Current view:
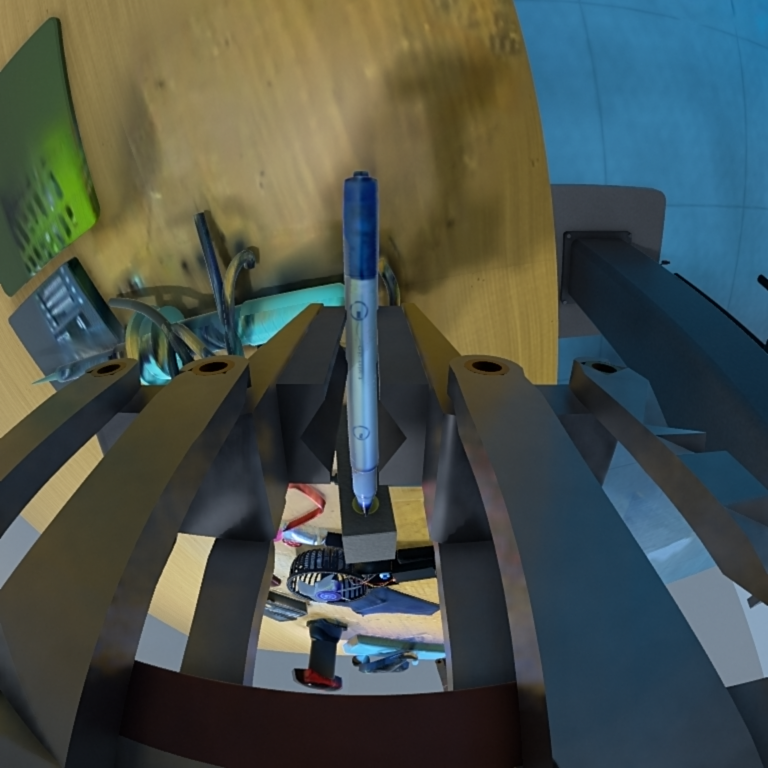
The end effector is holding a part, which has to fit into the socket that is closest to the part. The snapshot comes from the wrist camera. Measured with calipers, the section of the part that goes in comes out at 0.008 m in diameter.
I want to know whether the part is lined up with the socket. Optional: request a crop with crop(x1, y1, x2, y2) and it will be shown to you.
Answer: crop(300, 460, 400, 560)
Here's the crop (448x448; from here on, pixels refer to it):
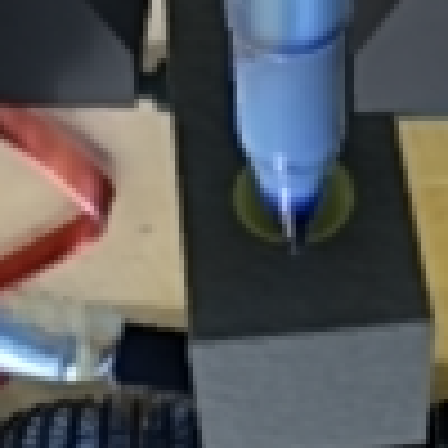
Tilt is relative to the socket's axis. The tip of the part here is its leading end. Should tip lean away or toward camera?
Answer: away
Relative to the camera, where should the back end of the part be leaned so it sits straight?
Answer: Toward the camera
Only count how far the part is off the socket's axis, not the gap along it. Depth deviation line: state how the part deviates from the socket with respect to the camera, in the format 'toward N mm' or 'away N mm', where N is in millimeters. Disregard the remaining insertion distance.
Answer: toward 7 mm
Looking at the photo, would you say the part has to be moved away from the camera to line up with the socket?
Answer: Yes
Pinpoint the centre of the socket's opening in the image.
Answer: (294, 195)
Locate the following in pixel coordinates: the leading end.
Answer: (296, 252)
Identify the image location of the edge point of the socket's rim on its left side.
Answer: (239, 196)
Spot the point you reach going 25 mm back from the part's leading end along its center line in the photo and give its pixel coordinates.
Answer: (290, 47)
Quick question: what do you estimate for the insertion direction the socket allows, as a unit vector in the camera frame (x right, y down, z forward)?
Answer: [-0.02, 0.79, 0.61]
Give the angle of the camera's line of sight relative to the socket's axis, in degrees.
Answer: 34.3°
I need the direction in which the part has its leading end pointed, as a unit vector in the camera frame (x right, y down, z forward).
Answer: [-0.01, 0.89, 0.46]
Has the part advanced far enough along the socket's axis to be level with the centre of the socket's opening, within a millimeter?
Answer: Yes
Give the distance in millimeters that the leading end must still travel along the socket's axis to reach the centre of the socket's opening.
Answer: 0 mm
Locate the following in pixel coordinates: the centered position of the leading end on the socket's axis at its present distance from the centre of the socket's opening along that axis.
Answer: (294, 194)
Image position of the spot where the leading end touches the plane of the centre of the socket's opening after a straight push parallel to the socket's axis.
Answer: (296, 253)
